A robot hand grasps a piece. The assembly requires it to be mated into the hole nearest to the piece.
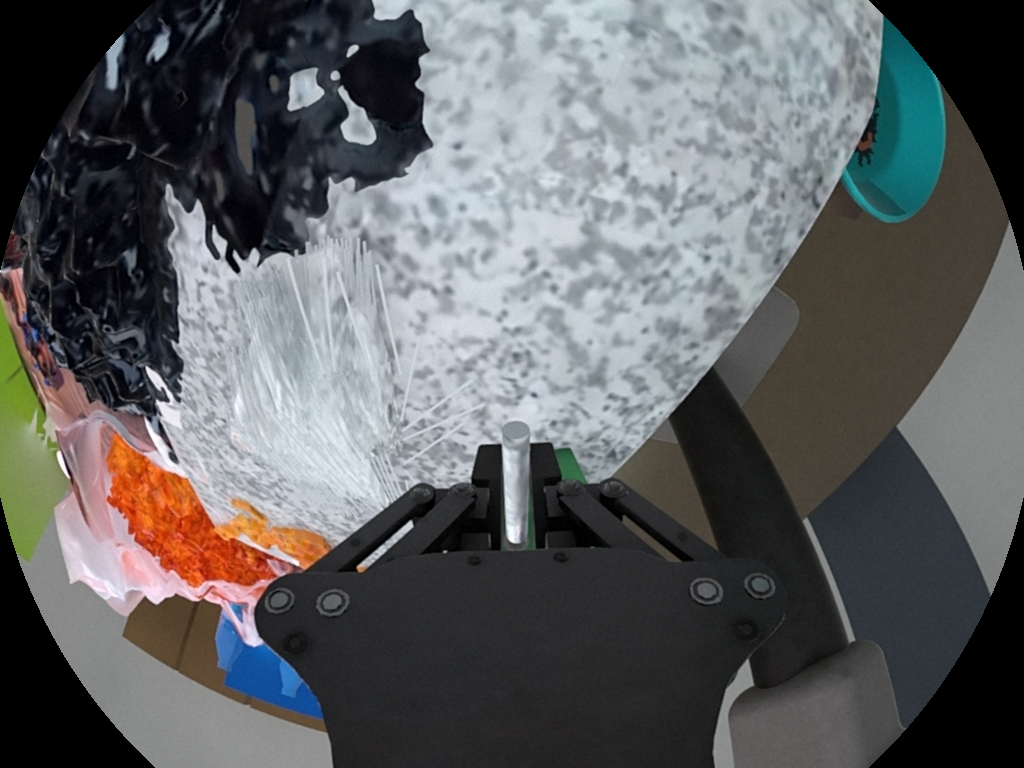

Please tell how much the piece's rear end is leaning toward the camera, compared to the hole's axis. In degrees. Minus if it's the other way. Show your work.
If it were straight, the piece would be seen about 28° from end-on
It's seen about 32° from end-on
Its rear end leans 32 - 28 = 4° away from the camera, so its leading end points toward the camera
Answer: -4
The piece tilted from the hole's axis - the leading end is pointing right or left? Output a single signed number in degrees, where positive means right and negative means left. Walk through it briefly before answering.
Leading end at (517, 534)
50 mm back along its center line: (516, 441)
If it were straight, that would be at (516, 451)
The difference has a component of 0.1 px right
At about 3.52 px/mm, that's 0.1 / 3.52 = 0.0 mm
Its rear end leans asin(0.0 / 50) = 0° that way
Answer: 0
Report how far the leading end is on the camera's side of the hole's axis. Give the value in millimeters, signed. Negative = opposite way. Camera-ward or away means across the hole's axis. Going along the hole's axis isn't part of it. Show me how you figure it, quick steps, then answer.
Leading end at (517, 534), hole at (516, 540)
Gap along the axis ≈ 9.0 mm
Pushed straight in, it lands at (517, 544)
Its miss has a component of 4.5 px toward the camera
Scale that way ≈ 2.13 px/mm
Offset = 4.5 / 2.13 = 2.1 mm
Answer: 2.1
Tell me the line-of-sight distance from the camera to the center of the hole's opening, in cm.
15.2 cm
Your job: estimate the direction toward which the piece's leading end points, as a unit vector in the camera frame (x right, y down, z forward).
[0.02, 0.83, 0.56]
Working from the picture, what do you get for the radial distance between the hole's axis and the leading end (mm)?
2.1
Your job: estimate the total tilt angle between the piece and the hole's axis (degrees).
5
